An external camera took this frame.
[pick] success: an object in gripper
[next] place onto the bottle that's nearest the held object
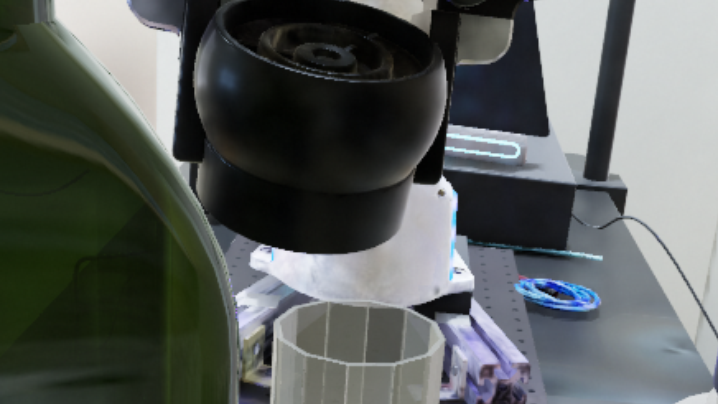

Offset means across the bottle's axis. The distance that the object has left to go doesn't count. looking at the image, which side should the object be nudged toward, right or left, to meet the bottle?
right
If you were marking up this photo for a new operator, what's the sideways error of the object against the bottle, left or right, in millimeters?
Left, 15.3 mm
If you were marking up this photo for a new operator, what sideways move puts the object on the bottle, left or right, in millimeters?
Right, 15.3 mm
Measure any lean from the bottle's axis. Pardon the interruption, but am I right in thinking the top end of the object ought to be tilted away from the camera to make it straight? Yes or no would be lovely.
Yes
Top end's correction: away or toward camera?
away
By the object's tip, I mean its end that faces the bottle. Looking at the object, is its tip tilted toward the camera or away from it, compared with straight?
away
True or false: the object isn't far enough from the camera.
True
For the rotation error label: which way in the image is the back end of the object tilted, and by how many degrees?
Right, 6.5°
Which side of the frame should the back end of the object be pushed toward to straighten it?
Left
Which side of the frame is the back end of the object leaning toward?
Right
